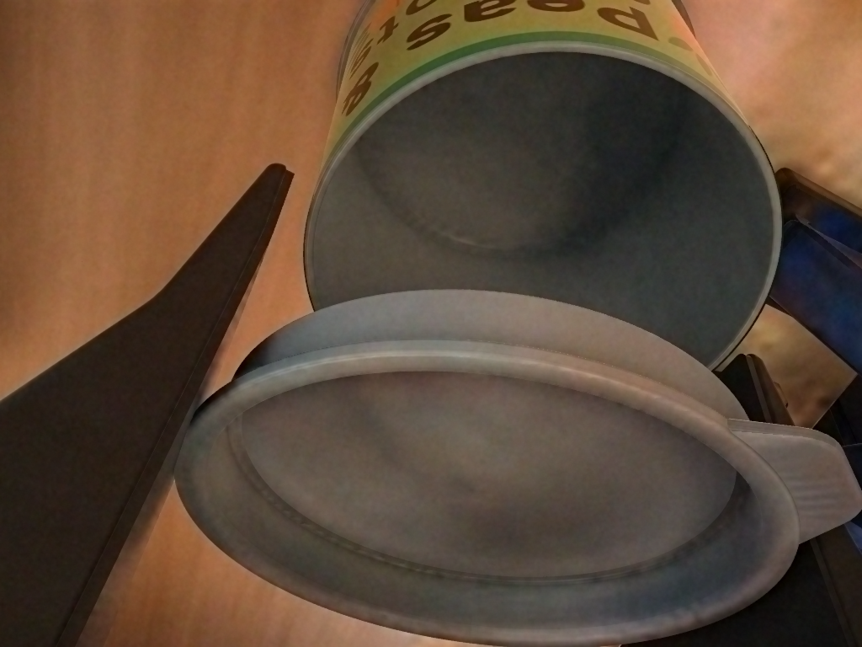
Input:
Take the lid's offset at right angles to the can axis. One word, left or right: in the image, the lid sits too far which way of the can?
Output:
left

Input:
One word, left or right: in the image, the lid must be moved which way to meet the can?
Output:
right

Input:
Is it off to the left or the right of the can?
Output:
left

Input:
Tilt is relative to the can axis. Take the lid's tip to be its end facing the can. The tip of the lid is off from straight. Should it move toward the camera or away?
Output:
away

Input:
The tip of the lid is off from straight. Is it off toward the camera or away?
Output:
toward

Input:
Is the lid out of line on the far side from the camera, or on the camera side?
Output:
On the far side from the camera, 6.2 mm.

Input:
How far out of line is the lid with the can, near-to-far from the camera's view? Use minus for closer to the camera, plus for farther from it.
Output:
+6.2 mm

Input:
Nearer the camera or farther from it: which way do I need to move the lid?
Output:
Nearer the camera.

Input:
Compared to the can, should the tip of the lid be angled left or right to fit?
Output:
Left.

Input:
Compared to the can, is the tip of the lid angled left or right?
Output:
Right.

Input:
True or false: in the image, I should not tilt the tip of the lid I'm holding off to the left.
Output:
False
